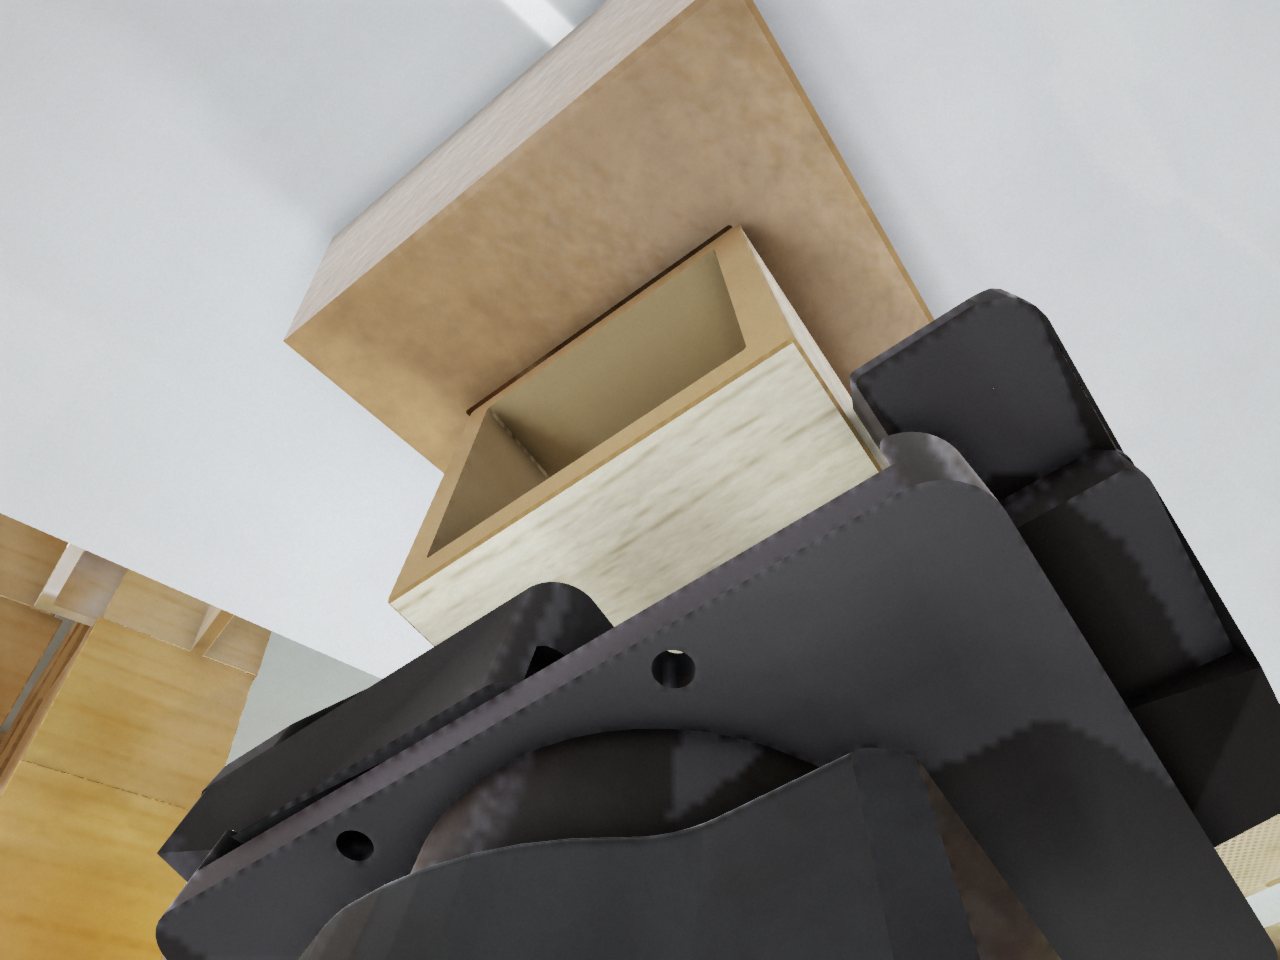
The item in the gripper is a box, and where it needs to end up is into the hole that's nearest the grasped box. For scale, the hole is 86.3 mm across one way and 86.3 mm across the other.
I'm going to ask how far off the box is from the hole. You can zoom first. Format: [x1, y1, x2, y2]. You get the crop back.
[300, 0, 1010, 710]
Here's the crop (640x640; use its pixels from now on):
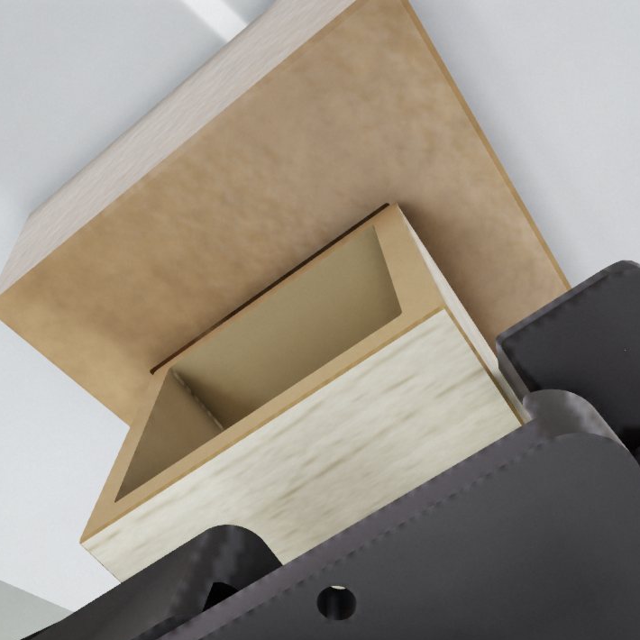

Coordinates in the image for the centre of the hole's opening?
[345, 386]

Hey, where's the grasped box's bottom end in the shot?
[352, 401]

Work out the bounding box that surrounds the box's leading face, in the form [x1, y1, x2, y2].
[153, 200, 542, 557]

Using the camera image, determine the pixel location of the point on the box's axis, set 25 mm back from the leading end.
[356, 441]

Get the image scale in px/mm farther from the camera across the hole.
2.5

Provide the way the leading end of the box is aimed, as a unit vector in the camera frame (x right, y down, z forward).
[0.00, -0.47, 0.88]

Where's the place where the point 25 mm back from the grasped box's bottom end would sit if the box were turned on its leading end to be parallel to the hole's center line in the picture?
[363, 456]

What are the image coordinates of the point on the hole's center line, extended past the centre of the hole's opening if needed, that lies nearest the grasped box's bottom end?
[350, 411]

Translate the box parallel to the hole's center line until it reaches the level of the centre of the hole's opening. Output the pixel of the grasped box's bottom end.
[346, 375]

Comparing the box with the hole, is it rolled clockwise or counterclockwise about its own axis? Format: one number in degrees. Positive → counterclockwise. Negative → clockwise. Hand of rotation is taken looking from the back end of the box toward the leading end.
-1.0

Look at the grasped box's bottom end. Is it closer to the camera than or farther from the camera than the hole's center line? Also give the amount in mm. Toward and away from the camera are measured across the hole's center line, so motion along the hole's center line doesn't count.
4 mm closer

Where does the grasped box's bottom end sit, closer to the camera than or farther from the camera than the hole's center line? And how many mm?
4 mm closer

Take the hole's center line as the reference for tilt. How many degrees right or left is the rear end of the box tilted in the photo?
2.3° left.

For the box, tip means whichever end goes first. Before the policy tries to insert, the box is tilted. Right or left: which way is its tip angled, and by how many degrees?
Right, 2.3 degrees

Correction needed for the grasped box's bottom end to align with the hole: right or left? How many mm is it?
1 mm left

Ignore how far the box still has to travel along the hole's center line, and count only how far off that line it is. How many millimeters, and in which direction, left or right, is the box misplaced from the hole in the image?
1 mm, right

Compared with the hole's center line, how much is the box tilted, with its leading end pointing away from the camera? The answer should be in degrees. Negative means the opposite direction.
+12.5
